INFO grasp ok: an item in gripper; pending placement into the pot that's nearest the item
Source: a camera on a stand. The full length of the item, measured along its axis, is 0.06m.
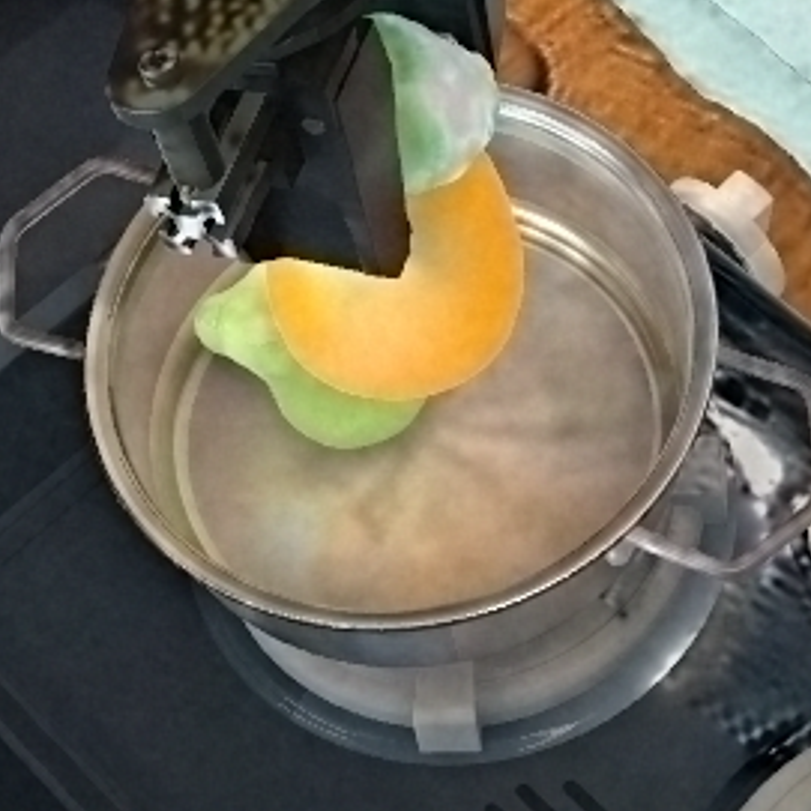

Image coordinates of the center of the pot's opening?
[397, 337]
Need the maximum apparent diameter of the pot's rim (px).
608 px
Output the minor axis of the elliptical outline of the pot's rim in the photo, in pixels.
518 px
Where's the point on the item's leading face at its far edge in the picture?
[375, 216]
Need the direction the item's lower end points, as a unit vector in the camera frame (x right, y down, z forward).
[0.01, 0.66, 0.75]
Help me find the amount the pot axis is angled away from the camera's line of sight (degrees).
31.4°
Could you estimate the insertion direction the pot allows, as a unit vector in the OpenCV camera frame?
[0.09, 0.57, 0.81]
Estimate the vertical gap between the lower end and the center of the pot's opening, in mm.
9.4 mm
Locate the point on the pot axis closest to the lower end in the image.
[390, 306]
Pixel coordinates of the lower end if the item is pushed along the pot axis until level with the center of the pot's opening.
[404, 338]
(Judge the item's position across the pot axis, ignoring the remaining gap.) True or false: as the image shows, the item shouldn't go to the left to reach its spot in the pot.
False
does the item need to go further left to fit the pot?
yes
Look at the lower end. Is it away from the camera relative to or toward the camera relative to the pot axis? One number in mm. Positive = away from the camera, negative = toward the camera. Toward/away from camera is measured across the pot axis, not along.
-0.5
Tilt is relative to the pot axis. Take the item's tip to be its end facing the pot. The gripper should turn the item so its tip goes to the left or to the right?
So the tip goes to the right.
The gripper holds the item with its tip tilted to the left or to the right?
The tip is tilted to the left.
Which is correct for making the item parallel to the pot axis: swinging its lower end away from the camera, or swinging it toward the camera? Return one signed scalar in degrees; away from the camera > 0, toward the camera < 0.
4.8
